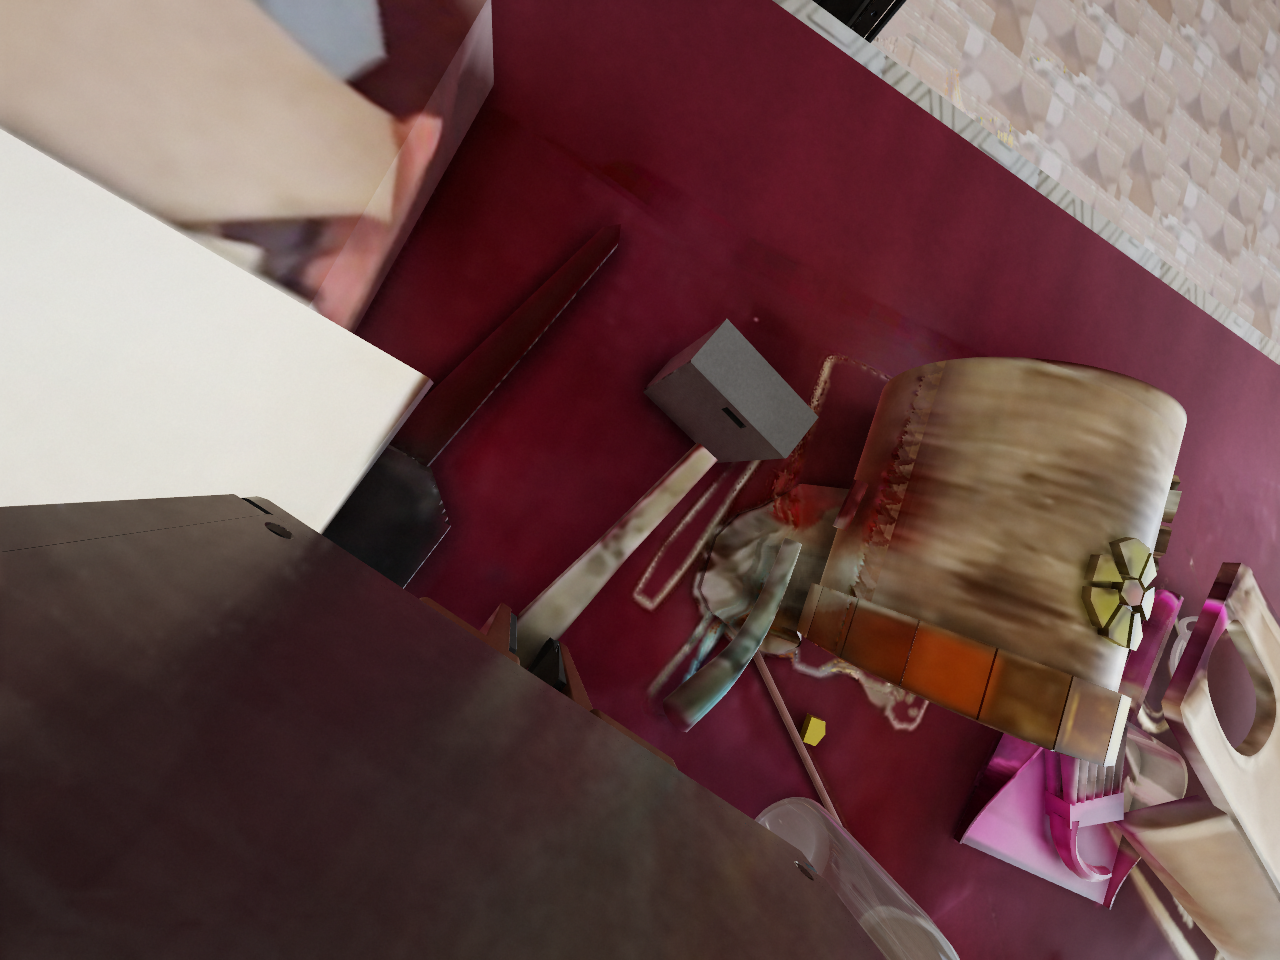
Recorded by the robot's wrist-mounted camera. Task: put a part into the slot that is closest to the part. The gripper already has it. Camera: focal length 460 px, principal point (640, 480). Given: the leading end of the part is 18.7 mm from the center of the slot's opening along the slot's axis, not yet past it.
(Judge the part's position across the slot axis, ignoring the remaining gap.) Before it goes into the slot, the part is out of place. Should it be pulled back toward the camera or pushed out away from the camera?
Pushed out
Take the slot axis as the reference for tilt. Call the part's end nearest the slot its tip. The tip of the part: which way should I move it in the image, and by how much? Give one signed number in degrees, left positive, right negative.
4°
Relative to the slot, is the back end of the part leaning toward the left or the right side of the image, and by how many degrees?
Toward the left side, 4 degrees
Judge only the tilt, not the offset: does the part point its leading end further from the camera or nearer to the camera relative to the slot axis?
nearer
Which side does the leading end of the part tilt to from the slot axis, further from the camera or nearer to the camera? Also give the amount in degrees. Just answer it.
15 degrees nearer
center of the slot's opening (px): (733, 417)
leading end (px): (707, 450)
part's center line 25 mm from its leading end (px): (658, 502)
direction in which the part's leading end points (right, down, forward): [0.68, -0.73, -0.08]
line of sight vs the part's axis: 86 degrees
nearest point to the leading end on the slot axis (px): (703, 455)
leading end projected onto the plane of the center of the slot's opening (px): (739, 412)
